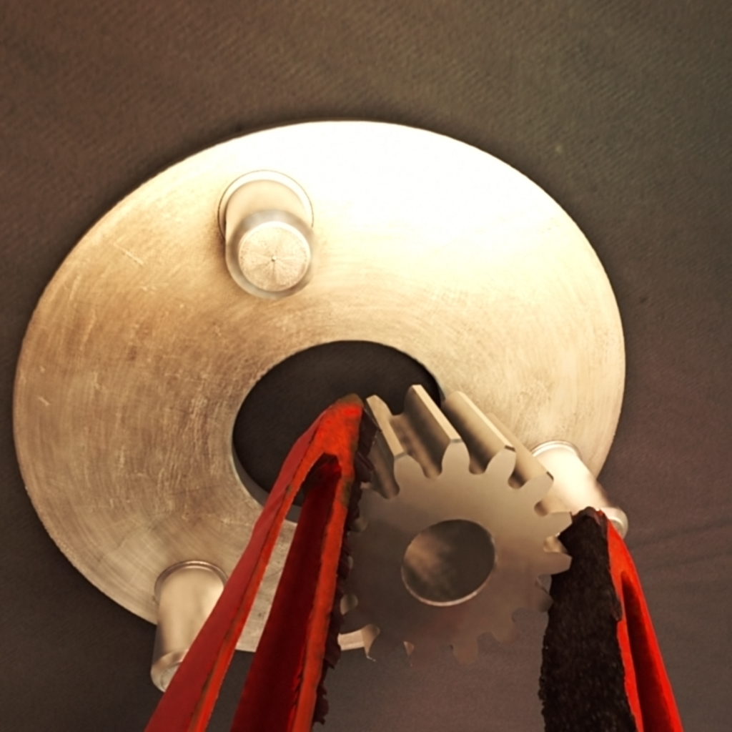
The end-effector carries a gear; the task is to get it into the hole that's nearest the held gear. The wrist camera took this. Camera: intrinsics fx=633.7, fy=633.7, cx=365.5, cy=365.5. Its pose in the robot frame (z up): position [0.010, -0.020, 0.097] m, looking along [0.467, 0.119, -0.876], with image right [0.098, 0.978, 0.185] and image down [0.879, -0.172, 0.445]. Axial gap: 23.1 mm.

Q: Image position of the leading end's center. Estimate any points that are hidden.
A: [412, 486]
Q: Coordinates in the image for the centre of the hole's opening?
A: [344, 442]
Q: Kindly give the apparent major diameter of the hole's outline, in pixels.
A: 222 px
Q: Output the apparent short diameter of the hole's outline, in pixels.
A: 183 px
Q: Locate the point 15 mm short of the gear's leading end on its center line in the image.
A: [432, 528]
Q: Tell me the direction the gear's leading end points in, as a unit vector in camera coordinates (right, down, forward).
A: [-0.17, -0.30, 0.94]
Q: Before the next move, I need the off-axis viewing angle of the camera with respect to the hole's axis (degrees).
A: 35 degrees
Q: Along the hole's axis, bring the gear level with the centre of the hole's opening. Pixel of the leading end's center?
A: [386, 425]
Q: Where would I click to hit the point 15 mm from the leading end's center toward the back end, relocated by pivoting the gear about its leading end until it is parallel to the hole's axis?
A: [433, 539]
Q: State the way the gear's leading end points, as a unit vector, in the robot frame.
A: [0.16, 0.00, -0.99]
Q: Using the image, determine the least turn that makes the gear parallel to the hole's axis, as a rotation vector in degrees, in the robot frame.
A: [0, 9, 0]
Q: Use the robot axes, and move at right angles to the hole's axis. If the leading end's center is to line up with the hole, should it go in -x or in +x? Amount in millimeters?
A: +x, 2.6 mm
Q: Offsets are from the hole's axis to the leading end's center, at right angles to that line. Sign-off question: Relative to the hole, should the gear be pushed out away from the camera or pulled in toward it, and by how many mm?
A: Out away from the camera, 0.8 mm
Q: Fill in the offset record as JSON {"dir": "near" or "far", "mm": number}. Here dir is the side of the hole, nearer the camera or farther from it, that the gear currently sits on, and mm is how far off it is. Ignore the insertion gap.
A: {"dir": "near", "mm": 0.8}
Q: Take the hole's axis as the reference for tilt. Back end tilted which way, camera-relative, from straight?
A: Toward the camera.
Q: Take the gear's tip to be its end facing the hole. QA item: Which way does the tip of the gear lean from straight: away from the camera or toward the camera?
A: The tip leans 9° away from the camera.
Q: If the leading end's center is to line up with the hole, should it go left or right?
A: left
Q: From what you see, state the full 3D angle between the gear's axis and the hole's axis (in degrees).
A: 9 degrees
